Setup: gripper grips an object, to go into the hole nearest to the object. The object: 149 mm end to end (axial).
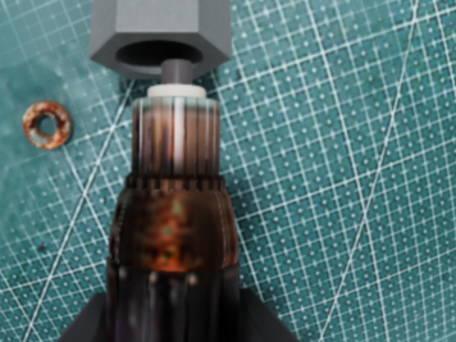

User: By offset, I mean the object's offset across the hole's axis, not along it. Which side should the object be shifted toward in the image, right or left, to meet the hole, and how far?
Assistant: Left, 4 mm
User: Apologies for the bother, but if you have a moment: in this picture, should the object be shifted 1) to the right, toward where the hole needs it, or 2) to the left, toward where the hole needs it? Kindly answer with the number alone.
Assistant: 2
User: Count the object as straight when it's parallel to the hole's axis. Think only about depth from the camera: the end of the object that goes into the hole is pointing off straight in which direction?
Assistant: Toward the camera
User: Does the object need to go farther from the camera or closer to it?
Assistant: Farther from the camera, by 4 mm.
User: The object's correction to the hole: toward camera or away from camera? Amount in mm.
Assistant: Away from camera, 4 mm.
